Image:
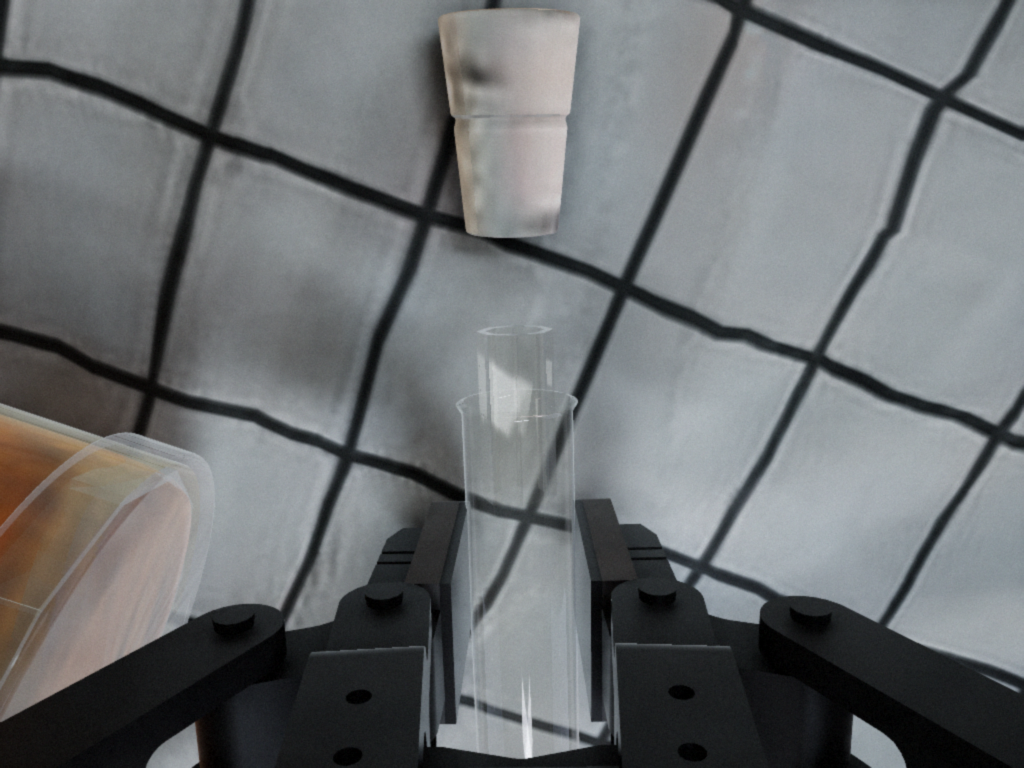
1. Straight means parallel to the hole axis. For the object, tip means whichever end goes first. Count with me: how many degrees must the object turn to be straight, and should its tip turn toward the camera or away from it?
6 degrees, toward the camera.

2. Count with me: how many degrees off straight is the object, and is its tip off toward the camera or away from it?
6 degrees, away from the camera.

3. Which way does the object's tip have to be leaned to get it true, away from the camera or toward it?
Toward

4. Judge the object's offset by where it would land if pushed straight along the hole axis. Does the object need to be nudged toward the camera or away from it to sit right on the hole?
Toward it

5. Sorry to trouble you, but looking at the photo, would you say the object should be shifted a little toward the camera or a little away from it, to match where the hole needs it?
toward

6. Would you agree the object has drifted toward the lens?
No
